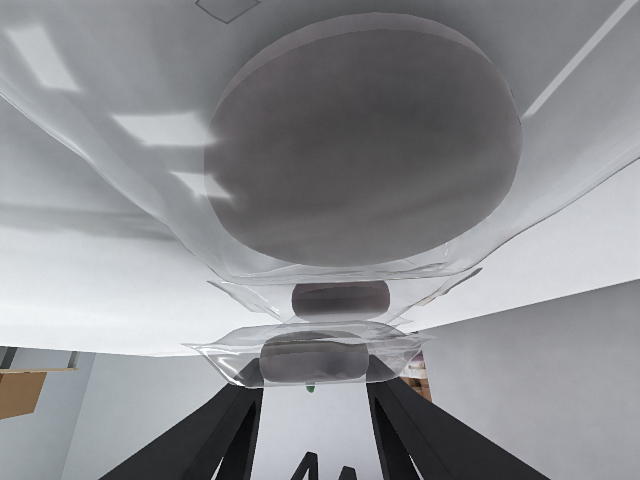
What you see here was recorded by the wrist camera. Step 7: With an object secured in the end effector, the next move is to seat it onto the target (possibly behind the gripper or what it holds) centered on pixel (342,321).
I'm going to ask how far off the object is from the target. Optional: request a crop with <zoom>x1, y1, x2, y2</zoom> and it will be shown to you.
<zoom>220, 90, 610, 480</zoom>
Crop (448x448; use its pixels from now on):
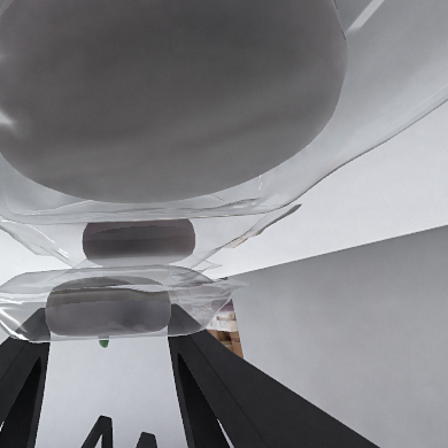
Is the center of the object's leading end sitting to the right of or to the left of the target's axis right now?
Left
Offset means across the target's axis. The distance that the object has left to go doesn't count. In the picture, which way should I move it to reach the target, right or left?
right
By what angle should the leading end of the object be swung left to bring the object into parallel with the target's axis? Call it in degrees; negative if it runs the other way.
0
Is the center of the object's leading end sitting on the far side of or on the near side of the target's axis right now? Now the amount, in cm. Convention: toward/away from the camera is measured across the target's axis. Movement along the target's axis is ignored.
Can't tell exactly from this view: somewhere between 0.40 cm to the near side and 0.90 cm to the far side. I'd look again from closer, or from another side.
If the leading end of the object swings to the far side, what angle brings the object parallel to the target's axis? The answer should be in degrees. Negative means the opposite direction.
-4
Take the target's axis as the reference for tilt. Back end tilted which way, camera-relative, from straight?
Toward the camera.
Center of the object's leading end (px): (107, 279)
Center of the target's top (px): (140, 265)
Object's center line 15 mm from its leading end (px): (108, 327)
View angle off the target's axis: 83°
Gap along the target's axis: 0.42 cm
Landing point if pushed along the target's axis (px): (107, 267)
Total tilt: 4°
